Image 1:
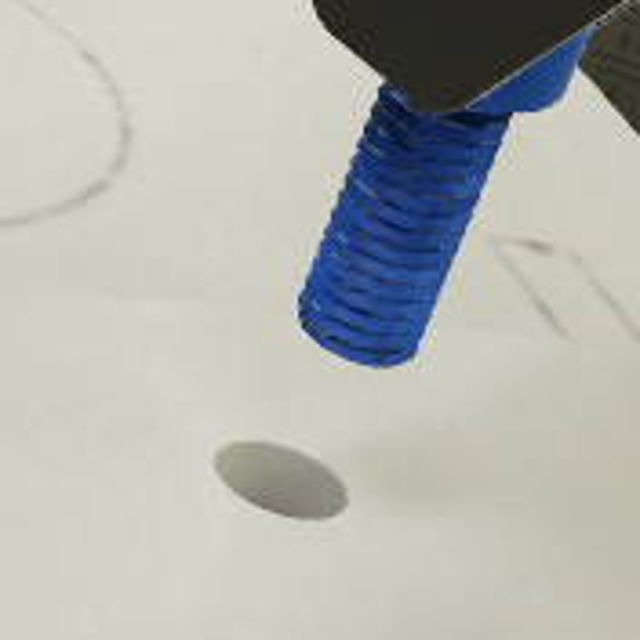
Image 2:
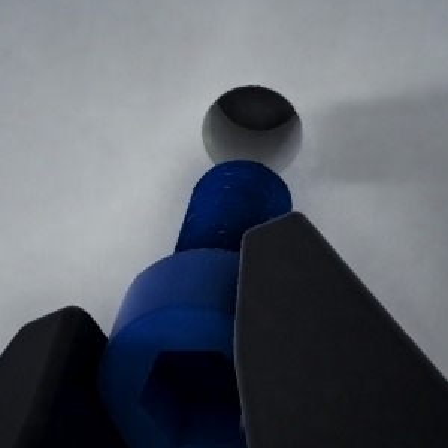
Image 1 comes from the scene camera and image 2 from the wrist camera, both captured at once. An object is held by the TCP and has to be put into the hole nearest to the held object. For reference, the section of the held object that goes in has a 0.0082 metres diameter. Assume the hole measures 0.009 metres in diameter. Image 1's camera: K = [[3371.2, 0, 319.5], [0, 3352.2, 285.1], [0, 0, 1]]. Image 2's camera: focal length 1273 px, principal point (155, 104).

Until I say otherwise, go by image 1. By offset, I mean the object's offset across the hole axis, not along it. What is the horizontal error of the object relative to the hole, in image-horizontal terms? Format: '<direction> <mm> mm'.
right 1.1 mm
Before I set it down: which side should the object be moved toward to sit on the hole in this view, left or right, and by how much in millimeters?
Left, 1.1 millimeters
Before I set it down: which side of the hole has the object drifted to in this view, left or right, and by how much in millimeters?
Right, 1.1 millimeters
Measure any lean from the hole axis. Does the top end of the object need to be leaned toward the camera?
No
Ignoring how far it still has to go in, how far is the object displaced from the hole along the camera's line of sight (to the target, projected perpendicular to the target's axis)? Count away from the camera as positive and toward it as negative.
-1.2 mm
